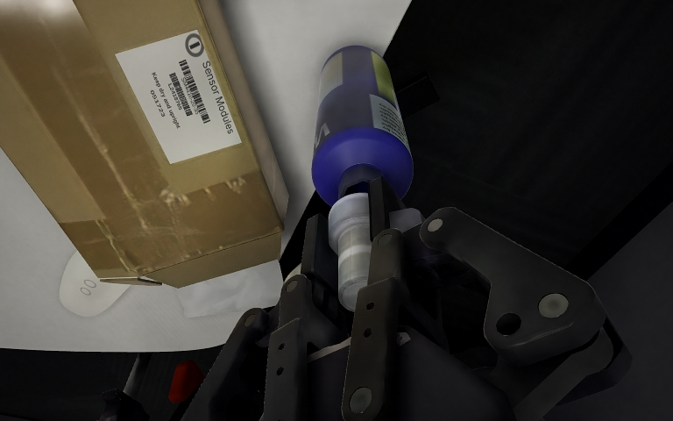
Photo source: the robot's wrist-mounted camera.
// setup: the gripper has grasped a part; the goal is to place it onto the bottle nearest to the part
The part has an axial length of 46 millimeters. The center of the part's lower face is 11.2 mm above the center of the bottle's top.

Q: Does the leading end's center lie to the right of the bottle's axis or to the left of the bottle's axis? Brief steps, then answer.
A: Leading end at (361, 218), bottle at (364, 200)
Gap along the axis ≈ 11.2 mm
Pushed straight on, it lands at (360, 204)
Its miss has a component of 3.7 px to the left
Scale that way ≈ 2.18 px/mm
Offset = 3.7 / 2.18 = 1.7 mm
Answer: left
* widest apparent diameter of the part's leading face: 66 px
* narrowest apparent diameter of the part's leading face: 51 px
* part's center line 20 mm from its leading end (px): (362, 249)
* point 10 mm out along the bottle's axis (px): (364, 213)
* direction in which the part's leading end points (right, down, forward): [0.01, -0.61, 0.79]
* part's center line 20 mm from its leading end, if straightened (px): (362, 248)
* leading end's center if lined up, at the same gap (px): (364, 214)
